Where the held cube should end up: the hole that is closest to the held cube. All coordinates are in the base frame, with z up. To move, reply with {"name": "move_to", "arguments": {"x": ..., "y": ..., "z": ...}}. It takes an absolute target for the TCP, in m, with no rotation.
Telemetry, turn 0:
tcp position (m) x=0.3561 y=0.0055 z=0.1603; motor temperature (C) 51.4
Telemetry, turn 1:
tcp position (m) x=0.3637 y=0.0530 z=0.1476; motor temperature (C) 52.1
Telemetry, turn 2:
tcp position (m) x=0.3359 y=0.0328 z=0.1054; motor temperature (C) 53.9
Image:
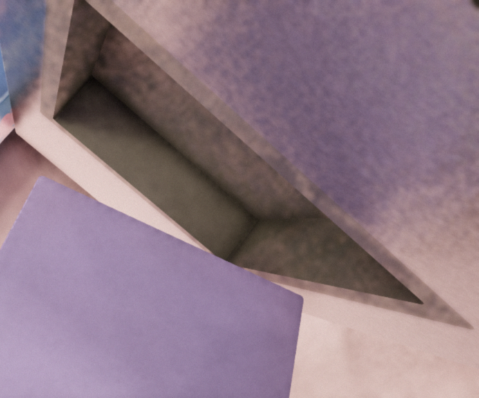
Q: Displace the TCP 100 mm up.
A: {"name": "move_to", "arguments": {"x": 0.3359, "y": 0.0328, "z": 0.2054}}
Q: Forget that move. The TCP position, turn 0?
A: x=0.3561 y=0.0055 z=0.1603
